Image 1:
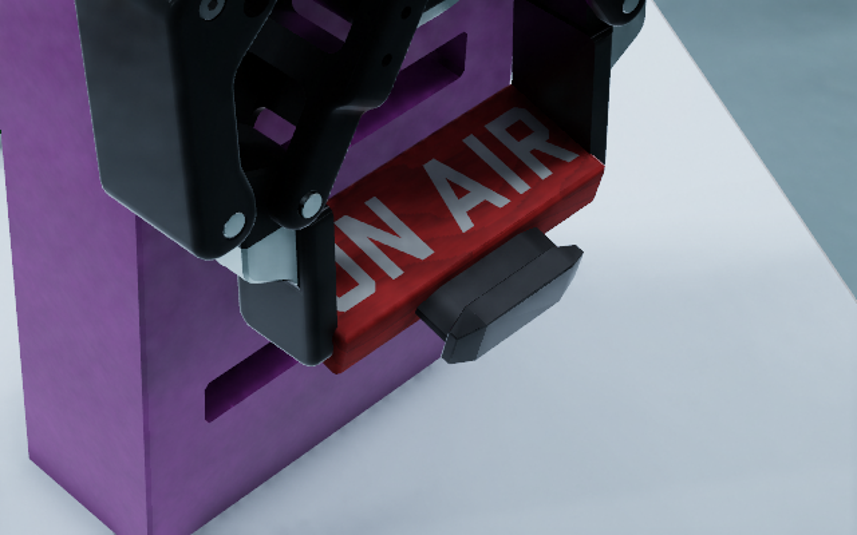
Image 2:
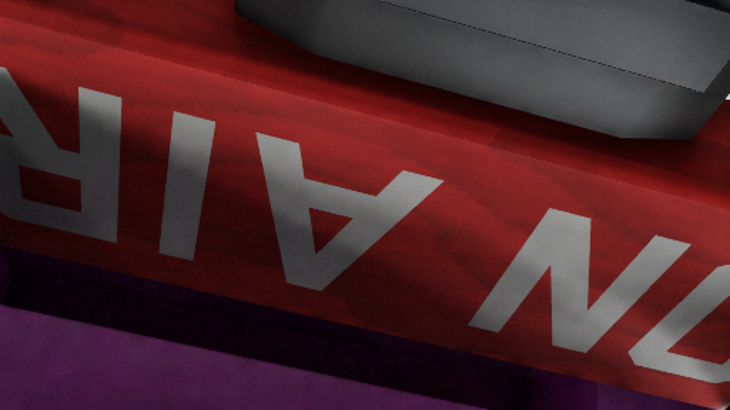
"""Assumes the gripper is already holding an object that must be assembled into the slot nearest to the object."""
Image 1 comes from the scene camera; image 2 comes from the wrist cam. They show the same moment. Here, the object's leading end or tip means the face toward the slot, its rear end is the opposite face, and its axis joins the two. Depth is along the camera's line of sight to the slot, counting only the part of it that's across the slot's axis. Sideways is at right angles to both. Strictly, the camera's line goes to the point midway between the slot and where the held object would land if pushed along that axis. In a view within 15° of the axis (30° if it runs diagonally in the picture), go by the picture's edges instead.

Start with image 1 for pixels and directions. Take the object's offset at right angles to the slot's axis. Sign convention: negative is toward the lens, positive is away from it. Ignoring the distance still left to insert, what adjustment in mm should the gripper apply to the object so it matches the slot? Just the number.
4.6
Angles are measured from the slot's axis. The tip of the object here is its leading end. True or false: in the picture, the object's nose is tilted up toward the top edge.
True
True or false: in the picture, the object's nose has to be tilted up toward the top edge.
False
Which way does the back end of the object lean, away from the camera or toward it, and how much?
Away from the camera, 8 degrees.
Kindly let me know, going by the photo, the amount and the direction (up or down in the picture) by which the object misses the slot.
Down, 2.9 mm
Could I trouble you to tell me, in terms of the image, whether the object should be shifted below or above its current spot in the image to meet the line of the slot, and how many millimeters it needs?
Above, 2.9 mm
